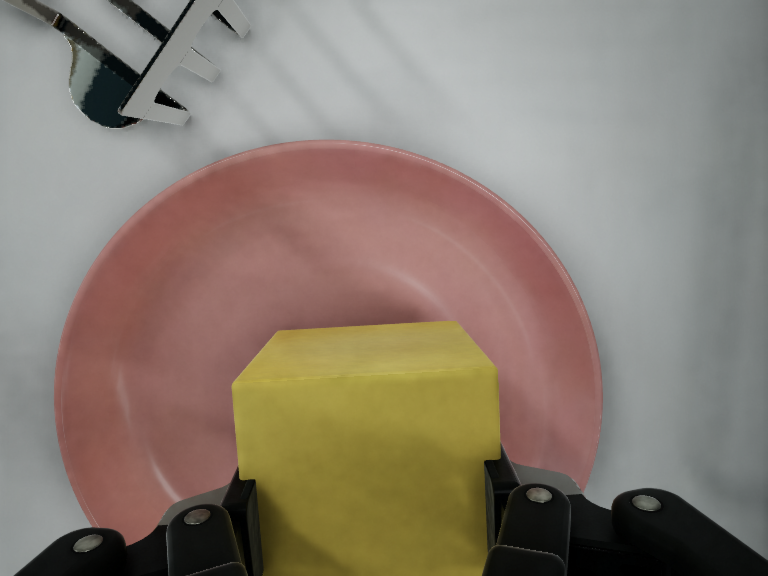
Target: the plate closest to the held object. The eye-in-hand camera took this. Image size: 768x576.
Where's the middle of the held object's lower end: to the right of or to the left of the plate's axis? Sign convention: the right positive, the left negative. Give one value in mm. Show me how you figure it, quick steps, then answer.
Leading end at (372, 411), plate at (332, 421)
Gap along the axis ≈ 12.6 mm
Pushed straight in, it lands at (371, 396)
Its miss has a component of 37.6 px to the right
Scale that way ≈ 2.79 px/mm
Offset = 37.6 / 2.79 = 13.5 mm
Answer: 13.5
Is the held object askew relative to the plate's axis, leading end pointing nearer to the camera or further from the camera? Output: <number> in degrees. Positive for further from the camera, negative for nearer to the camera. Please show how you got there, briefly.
If it were straight, the held object would be seen about 24° from end-on
It's seen about 19° from end-on
Its tail end leans 24 - 19 = 5° nearer to the camera, so its leading end points further from the camera
Answer: 5
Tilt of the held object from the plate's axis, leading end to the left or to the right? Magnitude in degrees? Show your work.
Leading end at (372, 411)
50 mm back along its center line: (372, 477)
If it were straight, that would be at (374, 493)
The difference has a component of 2.7 px to the left
At about 4.01 px/mm, that's 2.7 / 4.01 = 0.7 mm
Its tail end leans asin(0.7 / 50) = 1° that way, so its leading end points to the right
Answer: 1° right
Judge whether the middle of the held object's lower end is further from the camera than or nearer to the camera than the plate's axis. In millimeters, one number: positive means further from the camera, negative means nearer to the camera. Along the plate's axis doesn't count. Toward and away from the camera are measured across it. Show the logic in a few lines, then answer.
Leading end at (372, 411), plate at (332, 421)
Gap along the axis ≈ 12.6 mm
Pushed straight in, it lands at (371, 396)
Its miss has a component of 27.0 px nearer to the camera
Scale that way ≈ 2.61 px/mm
Offset = 27.0 / 2.61 = 10.3 mm
Answer: -10.3
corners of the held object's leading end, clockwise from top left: (276, 330), (457, 319), (464, 489), (289, 500)
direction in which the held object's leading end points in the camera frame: [-0.02, -0.11, 0.99]
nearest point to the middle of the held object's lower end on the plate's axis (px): (330, 437)
